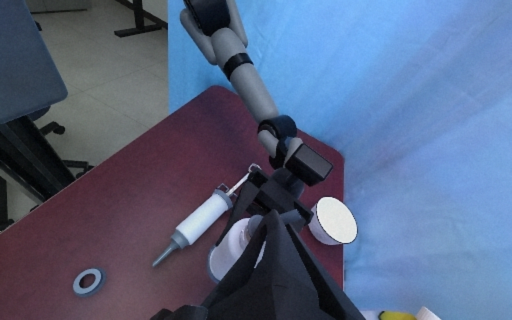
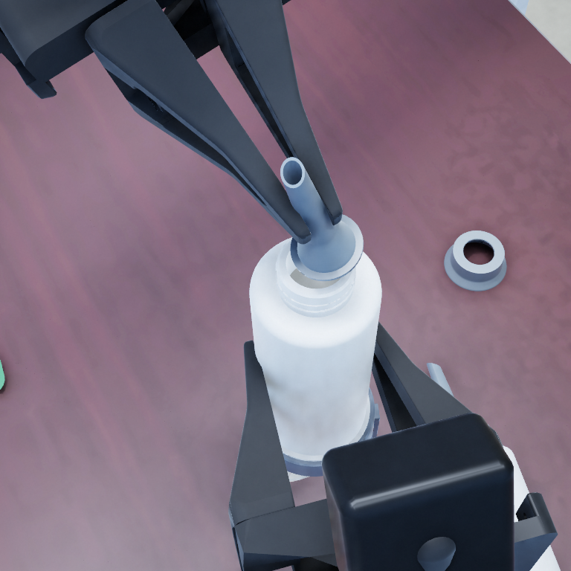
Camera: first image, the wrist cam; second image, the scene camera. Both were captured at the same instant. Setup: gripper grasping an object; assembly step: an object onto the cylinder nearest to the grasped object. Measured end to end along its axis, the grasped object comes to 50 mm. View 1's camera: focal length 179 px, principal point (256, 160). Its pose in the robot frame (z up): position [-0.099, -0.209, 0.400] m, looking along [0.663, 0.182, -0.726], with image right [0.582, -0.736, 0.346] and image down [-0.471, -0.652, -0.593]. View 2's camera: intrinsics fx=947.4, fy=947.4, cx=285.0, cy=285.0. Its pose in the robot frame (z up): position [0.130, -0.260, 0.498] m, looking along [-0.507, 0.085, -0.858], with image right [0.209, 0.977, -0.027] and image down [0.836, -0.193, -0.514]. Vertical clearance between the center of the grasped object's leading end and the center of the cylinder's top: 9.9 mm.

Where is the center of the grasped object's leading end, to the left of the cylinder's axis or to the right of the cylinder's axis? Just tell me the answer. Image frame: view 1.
Left

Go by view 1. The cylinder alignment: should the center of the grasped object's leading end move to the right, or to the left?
Right

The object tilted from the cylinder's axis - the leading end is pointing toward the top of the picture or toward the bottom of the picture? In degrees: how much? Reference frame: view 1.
Up, 4°

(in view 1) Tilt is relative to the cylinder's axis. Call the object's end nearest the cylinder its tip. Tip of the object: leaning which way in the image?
Left

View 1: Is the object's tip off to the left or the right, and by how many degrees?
The left, 14°

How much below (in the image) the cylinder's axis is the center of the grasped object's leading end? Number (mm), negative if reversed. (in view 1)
-3

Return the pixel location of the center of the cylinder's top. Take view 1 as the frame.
(256, 235)

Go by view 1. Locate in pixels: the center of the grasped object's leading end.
(258, 228)

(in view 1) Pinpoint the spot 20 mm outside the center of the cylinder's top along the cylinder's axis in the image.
(265, 228)

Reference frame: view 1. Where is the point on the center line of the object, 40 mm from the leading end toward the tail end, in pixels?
(291, 216)

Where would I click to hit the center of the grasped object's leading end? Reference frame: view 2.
(327, 247)

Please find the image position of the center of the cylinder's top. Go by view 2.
(316, 262)

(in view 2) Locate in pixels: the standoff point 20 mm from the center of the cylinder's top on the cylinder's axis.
(316, 226)

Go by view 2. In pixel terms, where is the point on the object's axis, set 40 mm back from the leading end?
(298, 185)

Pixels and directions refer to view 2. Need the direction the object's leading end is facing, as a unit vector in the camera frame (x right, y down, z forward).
[0.23, 0.37, 0.90]

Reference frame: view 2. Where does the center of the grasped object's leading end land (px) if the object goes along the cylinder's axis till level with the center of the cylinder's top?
(326, 264)

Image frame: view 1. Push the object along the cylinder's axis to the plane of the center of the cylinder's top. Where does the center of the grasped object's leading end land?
(254, 232)

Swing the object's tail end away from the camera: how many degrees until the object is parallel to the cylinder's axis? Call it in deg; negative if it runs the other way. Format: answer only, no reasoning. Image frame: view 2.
9

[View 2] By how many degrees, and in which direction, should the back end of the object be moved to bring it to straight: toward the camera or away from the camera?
9°, away from the camera
